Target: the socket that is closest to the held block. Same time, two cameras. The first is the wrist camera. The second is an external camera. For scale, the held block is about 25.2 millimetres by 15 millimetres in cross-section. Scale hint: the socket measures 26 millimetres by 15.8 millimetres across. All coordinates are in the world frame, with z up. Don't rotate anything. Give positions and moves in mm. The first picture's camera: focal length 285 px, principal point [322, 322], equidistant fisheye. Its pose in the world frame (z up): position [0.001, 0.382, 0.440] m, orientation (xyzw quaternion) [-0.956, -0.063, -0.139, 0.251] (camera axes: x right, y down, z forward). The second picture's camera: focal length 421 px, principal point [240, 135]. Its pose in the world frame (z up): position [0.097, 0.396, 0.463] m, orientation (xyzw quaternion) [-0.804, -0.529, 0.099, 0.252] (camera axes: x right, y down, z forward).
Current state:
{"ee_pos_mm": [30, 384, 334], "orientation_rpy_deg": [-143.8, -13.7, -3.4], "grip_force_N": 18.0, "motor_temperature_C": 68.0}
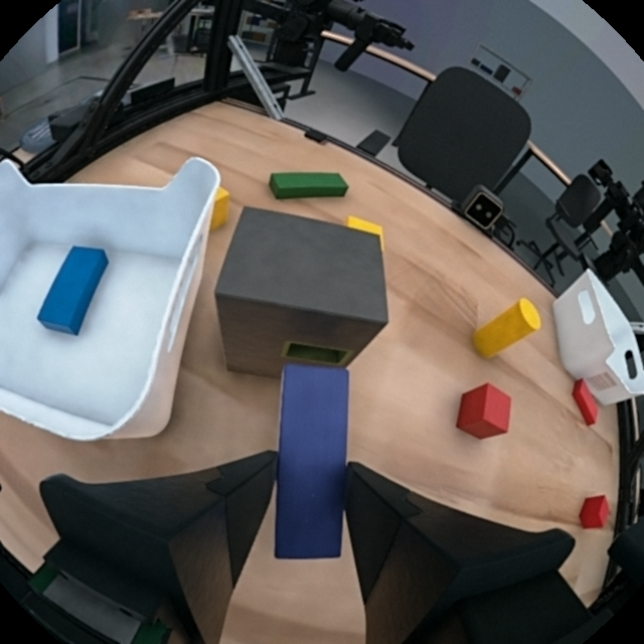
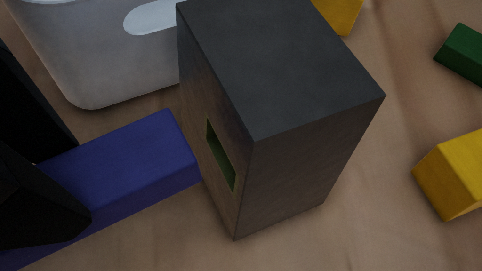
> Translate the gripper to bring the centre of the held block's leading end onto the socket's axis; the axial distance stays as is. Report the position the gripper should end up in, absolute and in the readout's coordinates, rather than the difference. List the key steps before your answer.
Now at [30, 384, 334]
Move by [3, 0, -12]
x: 30 + 3 = 33
y: 384 + 0 = 384
z: 334 - 12 = 322
Final answer: [33, 384, 322]

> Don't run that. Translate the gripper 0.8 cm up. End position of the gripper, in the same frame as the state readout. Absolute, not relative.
[30, 384, 342]
